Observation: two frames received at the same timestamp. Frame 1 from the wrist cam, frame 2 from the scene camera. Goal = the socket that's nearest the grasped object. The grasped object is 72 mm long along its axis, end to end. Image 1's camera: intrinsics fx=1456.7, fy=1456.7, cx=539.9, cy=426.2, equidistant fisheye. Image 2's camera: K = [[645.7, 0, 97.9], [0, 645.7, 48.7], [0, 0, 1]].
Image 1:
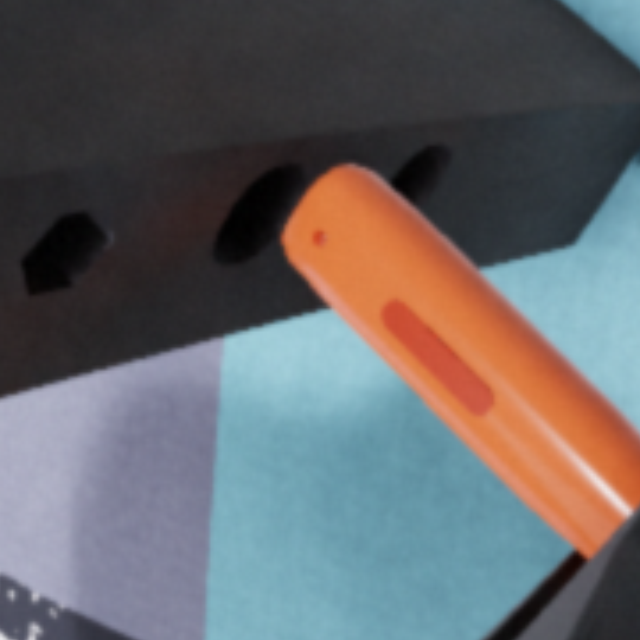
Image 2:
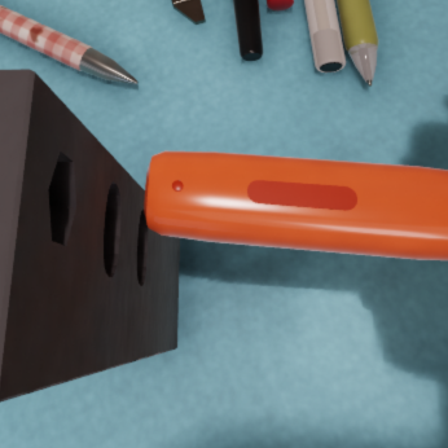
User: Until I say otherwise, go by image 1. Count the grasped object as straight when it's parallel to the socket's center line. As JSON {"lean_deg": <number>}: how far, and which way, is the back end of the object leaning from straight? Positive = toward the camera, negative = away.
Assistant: {"lean_deg": -4}
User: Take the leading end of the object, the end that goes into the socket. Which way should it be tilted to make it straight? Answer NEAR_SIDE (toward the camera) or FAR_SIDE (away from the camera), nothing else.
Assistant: FAR_SIDE
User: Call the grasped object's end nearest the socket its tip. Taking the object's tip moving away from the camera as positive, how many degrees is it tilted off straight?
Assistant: -4°
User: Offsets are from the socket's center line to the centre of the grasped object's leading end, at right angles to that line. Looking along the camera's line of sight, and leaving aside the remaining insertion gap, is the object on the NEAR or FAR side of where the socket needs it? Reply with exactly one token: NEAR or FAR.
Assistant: NEAR
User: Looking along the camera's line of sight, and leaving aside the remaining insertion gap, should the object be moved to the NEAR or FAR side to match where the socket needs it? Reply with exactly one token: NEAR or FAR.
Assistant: FAR
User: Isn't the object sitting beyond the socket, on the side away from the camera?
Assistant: No
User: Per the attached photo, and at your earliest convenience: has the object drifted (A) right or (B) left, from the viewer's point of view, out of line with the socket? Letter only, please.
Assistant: A
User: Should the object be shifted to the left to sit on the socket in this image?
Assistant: Yes
